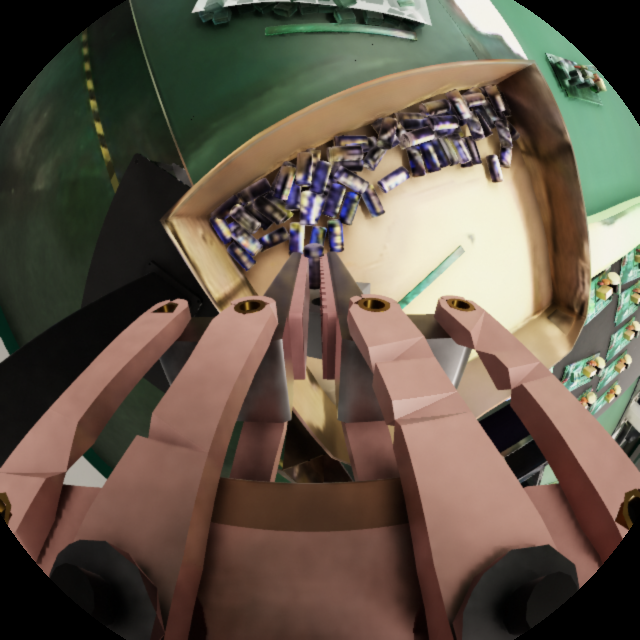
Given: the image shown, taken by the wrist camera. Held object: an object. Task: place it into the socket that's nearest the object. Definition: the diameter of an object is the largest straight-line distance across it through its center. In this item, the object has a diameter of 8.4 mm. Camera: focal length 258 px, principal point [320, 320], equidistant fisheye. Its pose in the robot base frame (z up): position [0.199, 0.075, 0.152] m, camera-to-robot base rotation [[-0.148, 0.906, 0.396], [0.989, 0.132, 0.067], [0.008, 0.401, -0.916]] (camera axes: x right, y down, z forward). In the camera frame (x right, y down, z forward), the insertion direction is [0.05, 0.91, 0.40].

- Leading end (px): [314, 286]
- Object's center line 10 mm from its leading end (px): [314, 264]
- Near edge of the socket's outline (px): [325, 305]
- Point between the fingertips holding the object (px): [314, 276]
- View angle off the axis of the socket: 70 degrees
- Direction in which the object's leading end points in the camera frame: [0.02, 0.83, 0.56]
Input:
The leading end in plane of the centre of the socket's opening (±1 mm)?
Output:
No
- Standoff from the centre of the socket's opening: 7.1 mm
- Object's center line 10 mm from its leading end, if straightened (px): [313, 263]
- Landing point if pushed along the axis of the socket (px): [315, 301]
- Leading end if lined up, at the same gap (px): [324, 285]
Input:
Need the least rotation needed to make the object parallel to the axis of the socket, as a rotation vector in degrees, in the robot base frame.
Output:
[2, -10, 2]
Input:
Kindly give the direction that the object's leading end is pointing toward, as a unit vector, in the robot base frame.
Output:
[0.97, 0.17, -0.18]
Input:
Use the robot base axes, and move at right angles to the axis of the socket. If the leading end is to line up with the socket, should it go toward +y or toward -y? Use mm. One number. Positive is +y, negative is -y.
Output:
3.9
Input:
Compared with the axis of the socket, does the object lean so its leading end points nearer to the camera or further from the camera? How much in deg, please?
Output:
10 degrees further
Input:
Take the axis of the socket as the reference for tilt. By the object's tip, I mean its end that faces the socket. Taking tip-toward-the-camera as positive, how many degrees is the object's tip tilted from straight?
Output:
-10 degrees
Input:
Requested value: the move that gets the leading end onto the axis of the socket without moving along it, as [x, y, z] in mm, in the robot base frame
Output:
[-0.8, 3.9, 0.0]
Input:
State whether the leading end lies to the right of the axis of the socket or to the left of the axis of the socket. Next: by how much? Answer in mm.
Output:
4.0 mm left
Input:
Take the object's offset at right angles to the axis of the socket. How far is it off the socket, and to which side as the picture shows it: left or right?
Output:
4.0 mm to the left
